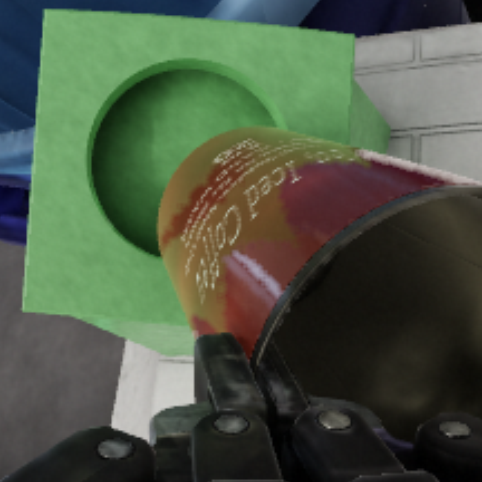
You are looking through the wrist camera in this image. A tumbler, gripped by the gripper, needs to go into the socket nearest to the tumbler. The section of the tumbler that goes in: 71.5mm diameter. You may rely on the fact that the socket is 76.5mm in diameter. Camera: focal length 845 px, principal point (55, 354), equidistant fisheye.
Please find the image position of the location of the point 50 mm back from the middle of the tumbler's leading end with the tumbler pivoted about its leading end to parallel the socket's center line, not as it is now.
(270, 223)

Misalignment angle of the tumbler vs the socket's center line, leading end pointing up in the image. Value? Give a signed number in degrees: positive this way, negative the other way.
14

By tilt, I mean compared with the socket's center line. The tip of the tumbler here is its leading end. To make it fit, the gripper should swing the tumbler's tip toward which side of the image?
Right

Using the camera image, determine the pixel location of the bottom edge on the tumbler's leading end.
(244, 316)

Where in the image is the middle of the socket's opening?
(190, 160)

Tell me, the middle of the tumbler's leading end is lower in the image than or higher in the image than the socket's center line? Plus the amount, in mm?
lower, 22.7 mm

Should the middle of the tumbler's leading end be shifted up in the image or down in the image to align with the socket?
up

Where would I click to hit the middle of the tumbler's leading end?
(253, 223)

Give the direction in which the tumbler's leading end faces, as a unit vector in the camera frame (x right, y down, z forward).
[-0.07, -0.39, 0.92]

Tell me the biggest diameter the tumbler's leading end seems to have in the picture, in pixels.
195 px

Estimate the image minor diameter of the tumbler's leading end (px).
182 px

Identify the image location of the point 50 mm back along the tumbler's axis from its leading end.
(301, 265)
